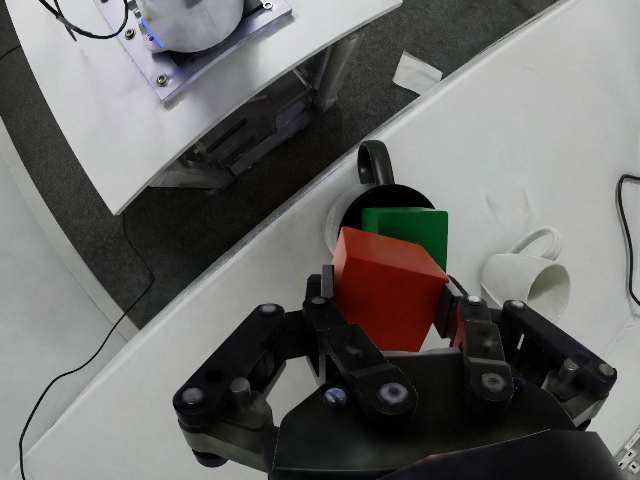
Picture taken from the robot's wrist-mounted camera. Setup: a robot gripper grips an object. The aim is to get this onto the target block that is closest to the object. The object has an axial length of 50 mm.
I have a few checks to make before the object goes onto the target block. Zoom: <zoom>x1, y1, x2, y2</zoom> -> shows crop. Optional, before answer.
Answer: <zoom>200, 90, 490, 380</zoom>
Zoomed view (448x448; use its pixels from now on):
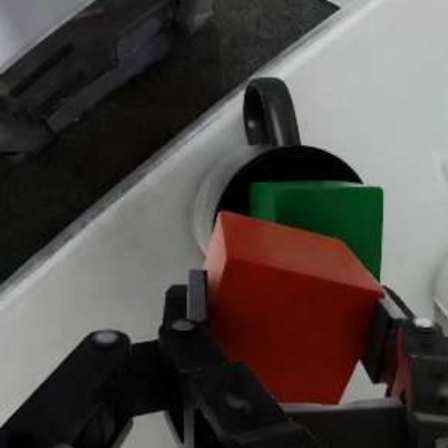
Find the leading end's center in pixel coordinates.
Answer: x=264, y=282
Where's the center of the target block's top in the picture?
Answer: x=332, y=246
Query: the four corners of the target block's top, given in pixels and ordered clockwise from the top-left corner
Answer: x=275, y=189, x=385, y=186, x=380, y=298, x=274, y=307
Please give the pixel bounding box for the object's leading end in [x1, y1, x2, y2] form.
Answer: [187, 208, 342, 346]
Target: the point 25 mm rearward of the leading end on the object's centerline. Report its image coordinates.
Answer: x=273, y=312
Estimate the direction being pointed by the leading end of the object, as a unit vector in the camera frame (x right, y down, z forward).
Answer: [0.02, -0.31, 0.95]
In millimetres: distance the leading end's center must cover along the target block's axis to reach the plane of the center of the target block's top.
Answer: 11 mm
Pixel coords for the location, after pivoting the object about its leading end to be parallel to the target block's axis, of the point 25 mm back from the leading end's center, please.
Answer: x=282, y=301
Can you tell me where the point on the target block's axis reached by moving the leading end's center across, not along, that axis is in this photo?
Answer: x=341, y=251
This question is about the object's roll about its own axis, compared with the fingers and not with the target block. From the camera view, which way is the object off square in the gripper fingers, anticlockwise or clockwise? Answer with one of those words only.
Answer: clockwise
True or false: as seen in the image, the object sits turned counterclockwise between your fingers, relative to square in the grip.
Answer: False
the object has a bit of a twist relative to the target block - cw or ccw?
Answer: cw
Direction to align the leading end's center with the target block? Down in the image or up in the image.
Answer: up
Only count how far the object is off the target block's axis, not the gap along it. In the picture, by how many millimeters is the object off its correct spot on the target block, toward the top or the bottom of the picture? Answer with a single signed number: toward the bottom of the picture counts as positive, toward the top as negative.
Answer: +11 mm
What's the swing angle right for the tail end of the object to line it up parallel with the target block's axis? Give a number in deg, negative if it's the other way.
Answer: +7
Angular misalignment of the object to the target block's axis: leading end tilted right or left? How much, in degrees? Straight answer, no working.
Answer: 7 degrees right
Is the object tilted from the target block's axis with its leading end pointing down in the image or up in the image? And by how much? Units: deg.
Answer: 9 degrees up
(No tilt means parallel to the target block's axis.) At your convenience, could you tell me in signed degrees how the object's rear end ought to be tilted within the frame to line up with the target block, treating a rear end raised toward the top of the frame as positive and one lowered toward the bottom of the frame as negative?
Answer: +9°
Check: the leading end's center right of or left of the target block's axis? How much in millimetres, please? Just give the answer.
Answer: 32 mm left
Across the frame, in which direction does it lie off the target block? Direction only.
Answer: left
